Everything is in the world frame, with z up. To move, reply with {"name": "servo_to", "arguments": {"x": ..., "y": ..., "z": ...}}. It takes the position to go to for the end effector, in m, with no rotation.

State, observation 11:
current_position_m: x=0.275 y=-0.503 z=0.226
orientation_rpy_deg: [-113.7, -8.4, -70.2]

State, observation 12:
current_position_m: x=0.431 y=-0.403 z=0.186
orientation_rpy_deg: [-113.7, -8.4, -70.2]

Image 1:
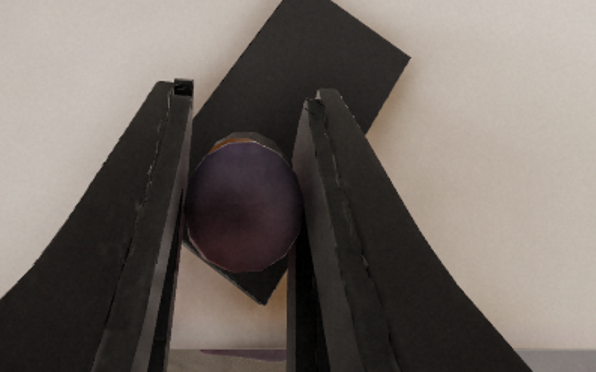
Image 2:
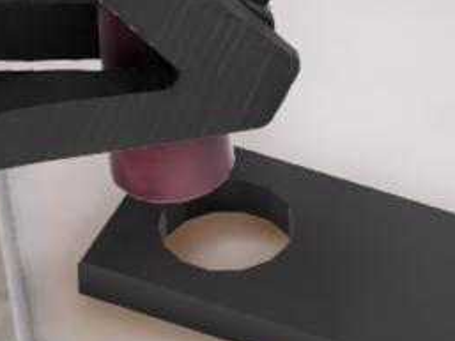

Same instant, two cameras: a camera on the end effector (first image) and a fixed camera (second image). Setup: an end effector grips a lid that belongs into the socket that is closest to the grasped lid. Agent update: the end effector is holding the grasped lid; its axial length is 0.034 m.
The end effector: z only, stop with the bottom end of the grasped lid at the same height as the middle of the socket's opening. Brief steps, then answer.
Now at x=0.431 y=-0.403 z=0.186
Move by x=0.000 y=0.000 z=-0.007
x: 0.431 + 0.000 = 0.431
y: -0.403 + 0.000 = -0.403
z: 0.186 - 0.007 = 0.179
So: {"name": "servo_to", "arguments": {"x": 0.431, "y": -0.403, "z": 0.179}}
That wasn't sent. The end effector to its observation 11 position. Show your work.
Now at x=0.431 y=-0.403 z=0.186
Move by x=-0.156 y=-0.100 z=0.040
x: 0.431 - 0.156 = 0.275
y: -0.403 - 0.100 = -0.503
z: 0.186 + 0.040 = 0.226
So: {"name": "servo_to", "arguments": {"x": 0.275, "y": -0.503, "z": 0.226}}
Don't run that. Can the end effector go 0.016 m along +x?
{"name": "servo_to", "arguments": {"x": 0.447, "y": -0.403, "z": 0.186}}
